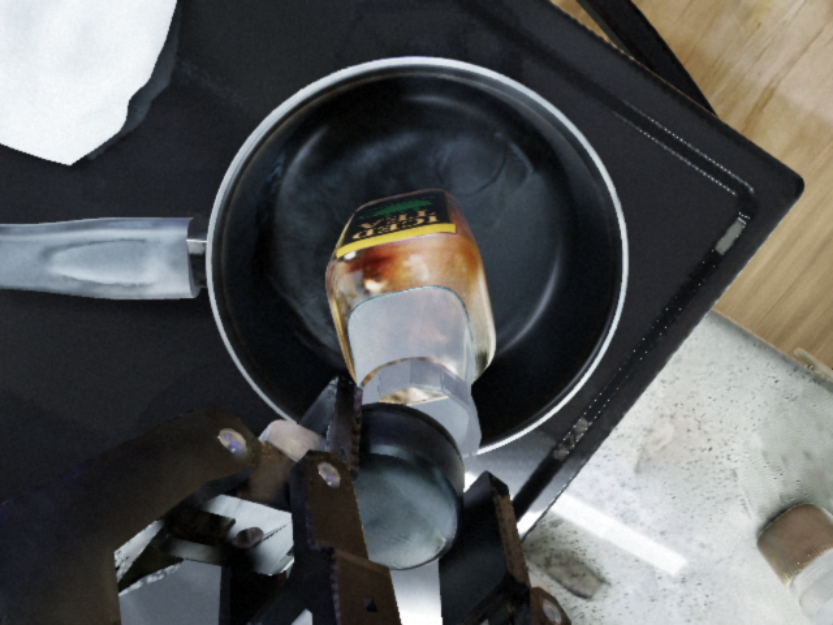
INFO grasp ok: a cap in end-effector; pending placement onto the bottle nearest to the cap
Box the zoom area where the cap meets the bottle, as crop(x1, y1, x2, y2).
crop(250, 250, 540, 540)
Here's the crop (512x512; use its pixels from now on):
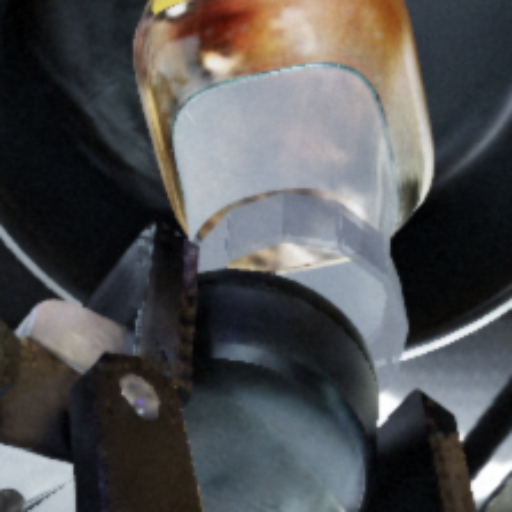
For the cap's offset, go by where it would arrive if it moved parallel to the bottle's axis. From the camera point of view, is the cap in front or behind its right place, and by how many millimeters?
Behind, 3.8 mm
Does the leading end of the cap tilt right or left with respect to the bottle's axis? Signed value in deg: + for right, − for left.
5
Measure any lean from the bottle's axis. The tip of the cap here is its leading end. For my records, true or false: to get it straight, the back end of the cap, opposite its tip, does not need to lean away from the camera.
True
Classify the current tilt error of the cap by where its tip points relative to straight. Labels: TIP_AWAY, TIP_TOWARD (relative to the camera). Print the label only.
TIP_TOWARD
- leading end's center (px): (251, 376)
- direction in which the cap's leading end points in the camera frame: [0.08, -0.44, 0.89]
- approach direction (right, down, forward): [-0.01, -0.35, 0.94]
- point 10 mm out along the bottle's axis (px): (294, 374)
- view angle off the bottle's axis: 32 deg
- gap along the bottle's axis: 5.0 mm
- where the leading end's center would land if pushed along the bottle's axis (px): (252, 357)
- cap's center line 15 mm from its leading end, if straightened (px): (248, 438)
